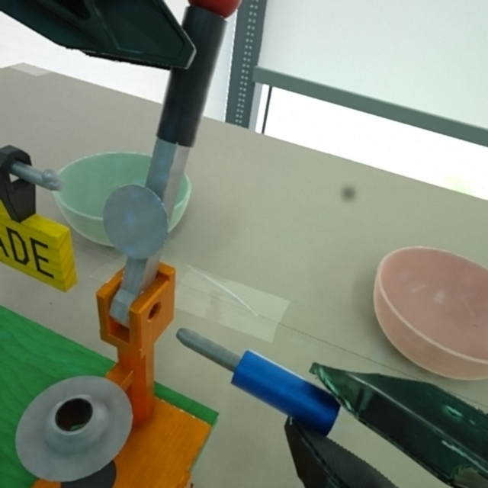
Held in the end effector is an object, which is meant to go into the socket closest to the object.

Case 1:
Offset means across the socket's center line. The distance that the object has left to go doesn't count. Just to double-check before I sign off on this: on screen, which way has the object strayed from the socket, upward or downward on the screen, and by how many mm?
Downward, 2.9 mm
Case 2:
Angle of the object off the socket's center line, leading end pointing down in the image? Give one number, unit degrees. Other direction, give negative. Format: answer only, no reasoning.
-3
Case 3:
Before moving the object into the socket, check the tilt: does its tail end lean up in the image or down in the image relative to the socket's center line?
Down
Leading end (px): (178,332)
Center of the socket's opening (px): (154,311)
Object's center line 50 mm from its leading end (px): (309,404)
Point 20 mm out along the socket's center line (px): (203,334)
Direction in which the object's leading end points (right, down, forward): [-0.88, -0.41, 0.24]
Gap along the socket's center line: 11.6 mm
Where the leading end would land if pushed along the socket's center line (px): (149,318)
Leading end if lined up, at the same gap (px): (182,324)
